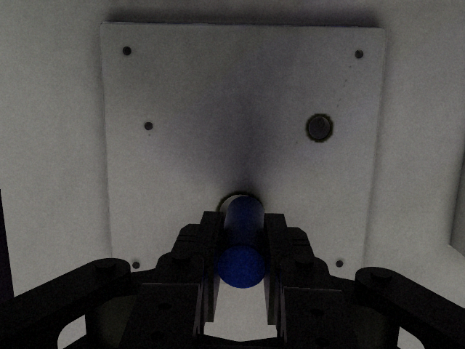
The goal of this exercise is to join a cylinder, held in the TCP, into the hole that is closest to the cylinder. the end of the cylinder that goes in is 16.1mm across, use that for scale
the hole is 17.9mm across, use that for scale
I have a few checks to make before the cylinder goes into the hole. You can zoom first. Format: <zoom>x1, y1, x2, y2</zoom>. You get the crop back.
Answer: <zoom>170, 160, 320, 310</zoom>
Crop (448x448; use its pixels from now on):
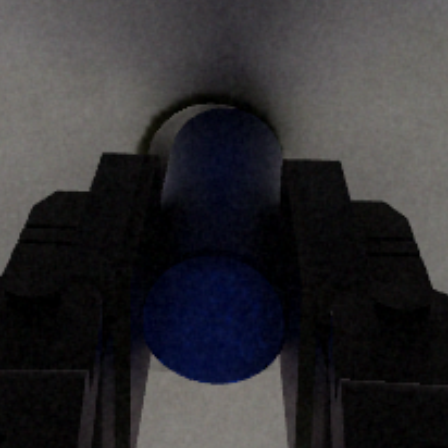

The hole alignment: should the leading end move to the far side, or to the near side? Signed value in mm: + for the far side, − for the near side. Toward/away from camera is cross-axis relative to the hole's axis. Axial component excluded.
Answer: 1

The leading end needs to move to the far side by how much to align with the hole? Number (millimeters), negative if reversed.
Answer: 1

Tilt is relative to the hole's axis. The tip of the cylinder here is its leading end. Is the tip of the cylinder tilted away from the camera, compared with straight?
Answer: Yes

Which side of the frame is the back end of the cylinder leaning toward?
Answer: Left

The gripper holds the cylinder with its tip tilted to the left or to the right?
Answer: The tip is tilted to the right.

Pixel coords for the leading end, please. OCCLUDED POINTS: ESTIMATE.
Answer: (226, 160)

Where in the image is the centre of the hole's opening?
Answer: (209, 163)

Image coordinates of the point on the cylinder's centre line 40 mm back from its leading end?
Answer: (217, 282)

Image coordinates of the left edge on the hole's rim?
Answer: (147, 174)

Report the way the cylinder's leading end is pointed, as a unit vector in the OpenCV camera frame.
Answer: [0.05, -0.25, 0.97]

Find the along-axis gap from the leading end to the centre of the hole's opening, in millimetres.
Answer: 3 mm

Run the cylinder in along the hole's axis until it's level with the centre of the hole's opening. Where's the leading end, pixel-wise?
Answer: (224, 151)

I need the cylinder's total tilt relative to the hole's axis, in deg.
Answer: 6 deg
